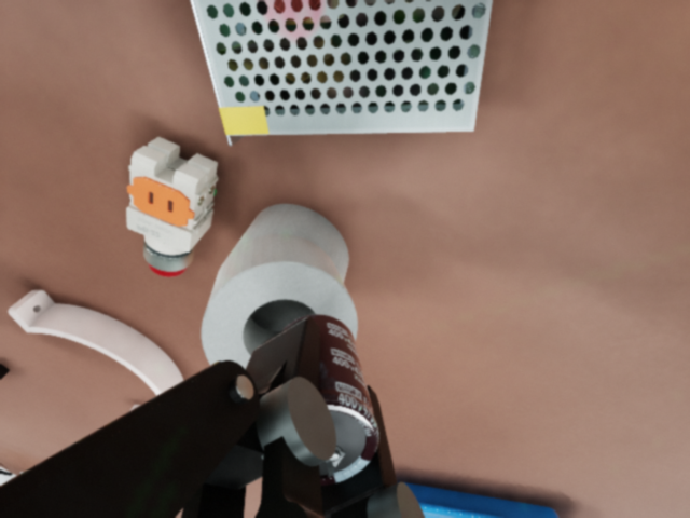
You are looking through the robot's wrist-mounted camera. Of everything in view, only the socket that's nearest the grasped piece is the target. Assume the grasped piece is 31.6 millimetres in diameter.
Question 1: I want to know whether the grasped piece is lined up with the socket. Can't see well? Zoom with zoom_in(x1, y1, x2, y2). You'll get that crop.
zoom_in(230, 220, 480, 470)
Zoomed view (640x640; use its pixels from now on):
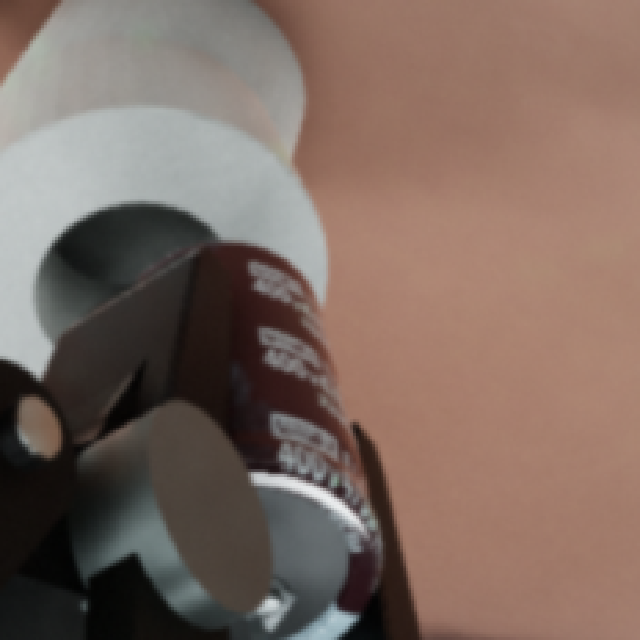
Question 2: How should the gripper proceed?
Swing the grasped piece's tail end 5° right, pivoting on its leading end. Shift the grasped piece 1.23 cm left and 0.15 cm away from the camera. Then push it straight in.
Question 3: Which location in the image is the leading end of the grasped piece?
(219, 327)
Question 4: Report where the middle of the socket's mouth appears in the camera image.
(136, 292)
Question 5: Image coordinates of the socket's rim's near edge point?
(121, 204)
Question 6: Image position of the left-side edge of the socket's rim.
(35, 310)
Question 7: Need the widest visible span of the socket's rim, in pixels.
203 px
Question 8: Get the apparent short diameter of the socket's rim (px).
171 px
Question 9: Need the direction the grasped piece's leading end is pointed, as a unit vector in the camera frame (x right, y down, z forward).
[-0.12, -0.35, 0.93]
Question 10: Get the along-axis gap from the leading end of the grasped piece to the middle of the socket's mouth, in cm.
1.69 cm
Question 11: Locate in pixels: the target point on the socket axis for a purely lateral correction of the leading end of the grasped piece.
(141, 351)
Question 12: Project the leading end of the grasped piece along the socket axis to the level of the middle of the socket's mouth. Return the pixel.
(207, 271)
